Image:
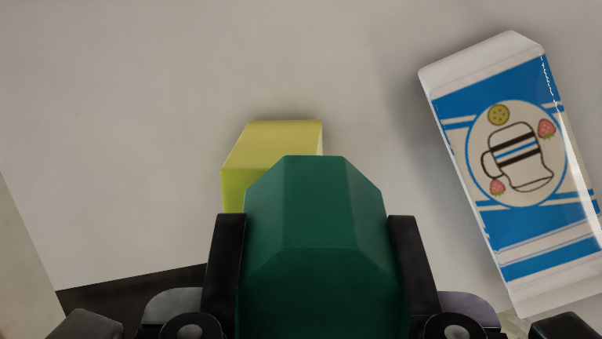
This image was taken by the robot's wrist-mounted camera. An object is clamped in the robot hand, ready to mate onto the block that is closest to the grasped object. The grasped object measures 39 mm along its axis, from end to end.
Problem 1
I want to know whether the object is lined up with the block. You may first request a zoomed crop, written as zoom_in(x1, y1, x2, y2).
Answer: zoom_in(120, 29, 430, 339)
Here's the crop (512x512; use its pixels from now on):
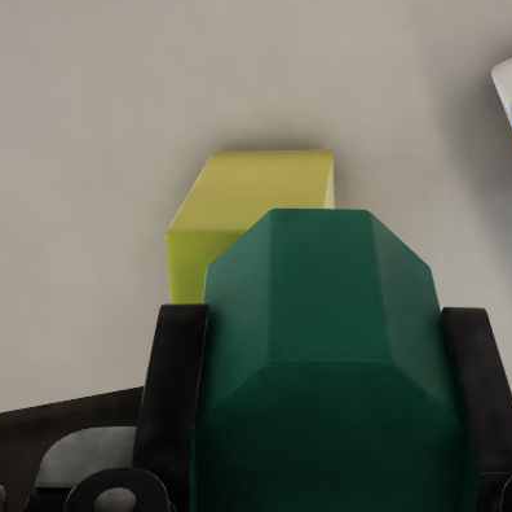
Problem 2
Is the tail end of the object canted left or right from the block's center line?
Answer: right
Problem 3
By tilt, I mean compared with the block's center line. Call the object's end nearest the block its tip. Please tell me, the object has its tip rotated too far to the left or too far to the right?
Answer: Too far to the left.
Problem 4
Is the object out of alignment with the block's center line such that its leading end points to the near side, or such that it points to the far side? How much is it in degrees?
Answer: near side, 10°
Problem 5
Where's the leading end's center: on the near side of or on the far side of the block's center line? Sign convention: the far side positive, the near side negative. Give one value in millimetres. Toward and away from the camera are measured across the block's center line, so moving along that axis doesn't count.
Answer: -12.9
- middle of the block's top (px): (244, 303)
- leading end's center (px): (319, 305)
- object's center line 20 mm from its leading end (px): (323, 380)
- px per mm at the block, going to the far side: 4.7
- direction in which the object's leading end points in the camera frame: [-0.02, -0.51, 0.86]
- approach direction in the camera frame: [0.07, -0.33, 0.94]
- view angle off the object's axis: 35°
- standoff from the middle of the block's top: 22.5 mm
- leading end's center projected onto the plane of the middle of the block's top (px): (325, 257)
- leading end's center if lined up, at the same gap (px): (228, 354)
